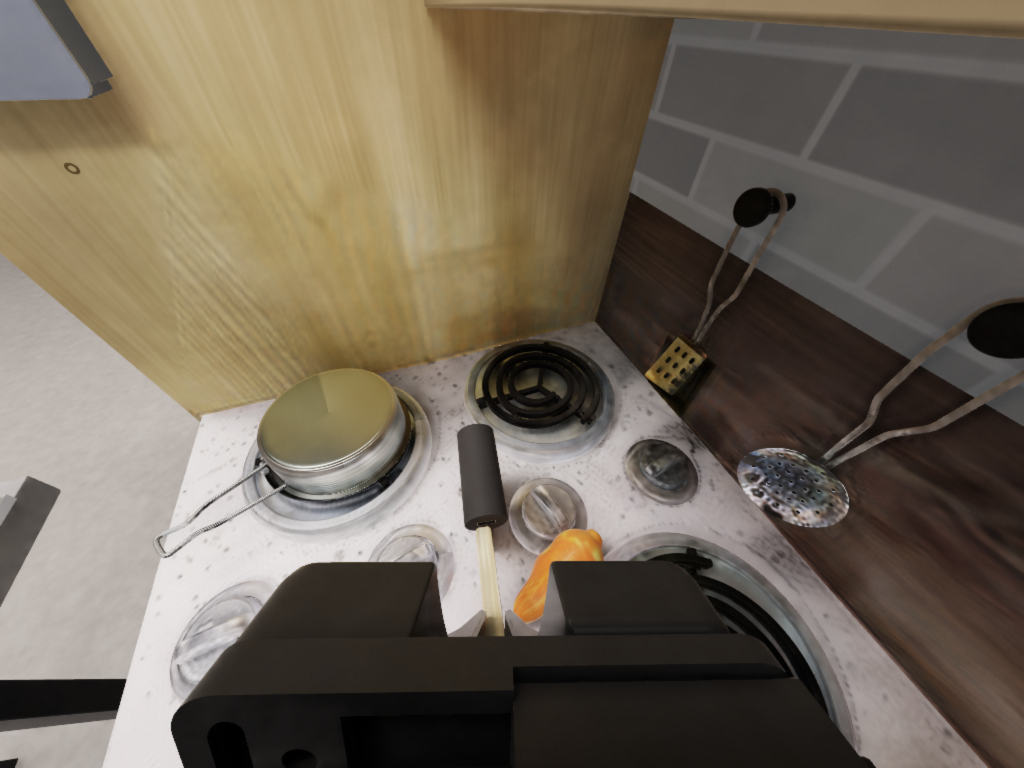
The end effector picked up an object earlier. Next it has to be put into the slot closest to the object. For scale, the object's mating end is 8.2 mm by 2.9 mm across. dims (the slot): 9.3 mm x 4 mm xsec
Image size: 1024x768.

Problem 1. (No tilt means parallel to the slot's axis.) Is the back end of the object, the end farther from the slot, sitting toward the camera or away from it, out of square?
Toward the camera
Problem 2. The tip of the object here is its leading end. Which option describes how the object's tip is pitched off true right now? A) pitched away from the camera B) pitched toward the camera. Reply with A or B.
A
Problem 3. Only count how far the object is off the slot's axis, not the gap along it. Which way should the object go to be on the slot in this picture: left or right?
right
